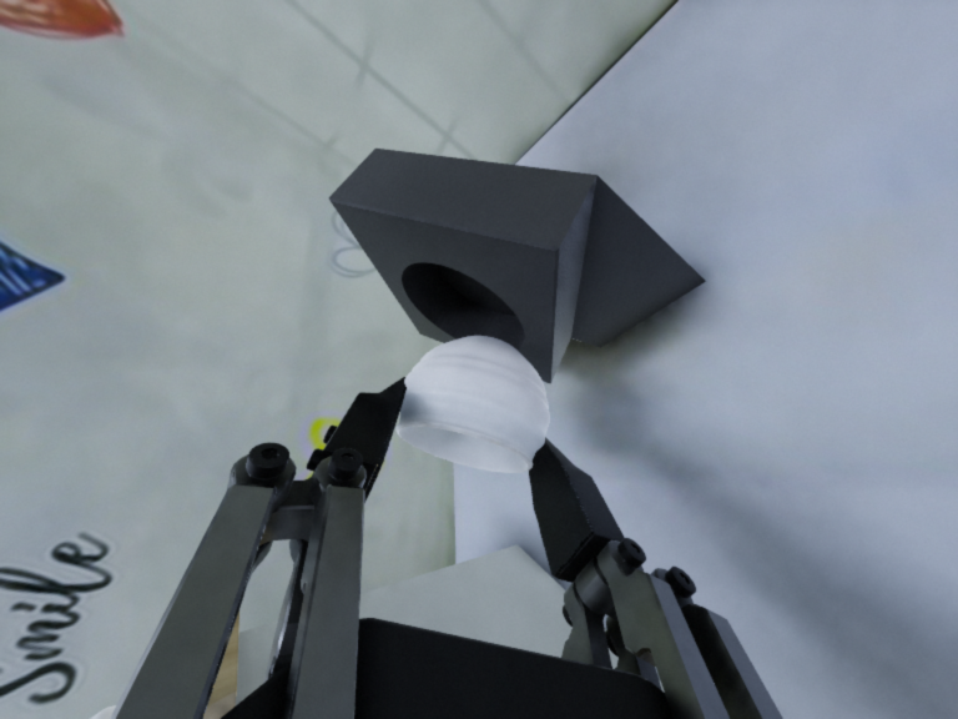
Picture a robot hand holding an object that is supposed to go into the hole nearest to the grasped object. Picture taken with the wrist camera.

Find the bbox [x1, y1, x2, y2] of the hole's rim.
[402, 262, 525, 353]
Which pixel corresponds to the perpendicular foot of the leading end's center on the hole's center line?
(447, 338)
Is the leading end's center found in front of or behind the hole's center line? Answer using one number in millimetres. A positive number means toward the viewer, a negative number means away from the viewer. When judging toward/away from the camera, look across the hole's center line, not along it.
7.6
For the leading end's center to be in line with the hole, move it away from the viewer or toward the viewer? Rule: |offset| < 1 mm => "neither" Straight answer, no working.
away
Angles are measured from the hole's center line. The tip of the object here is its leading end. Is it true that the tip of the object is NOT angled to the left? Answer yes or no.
no
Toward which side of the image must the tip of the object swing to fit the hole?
Right
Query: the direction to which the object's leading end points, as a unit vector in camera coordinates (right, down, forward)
[0.24, -0.84, 0.49]
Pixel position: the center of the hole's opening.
(461, 314)
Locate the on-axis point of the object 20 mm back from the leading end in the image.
(478, 394)
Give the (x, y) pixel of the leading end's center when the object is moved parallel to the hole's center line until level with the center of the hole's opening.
(502, 330)
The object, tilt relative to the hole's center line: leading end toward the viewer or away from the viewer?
away
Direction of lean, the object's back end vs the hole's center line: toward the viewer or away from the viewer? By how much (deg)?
11.4 degrees toward
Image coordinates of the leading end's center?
(488, 355)
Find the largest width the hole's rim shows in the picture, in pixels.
140
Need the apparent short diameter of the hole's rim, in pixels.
60
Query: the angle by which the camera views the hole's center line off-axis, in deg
65.1
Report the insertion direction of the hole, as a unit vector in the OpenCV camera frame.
[0.45, -0.83, 0.33]
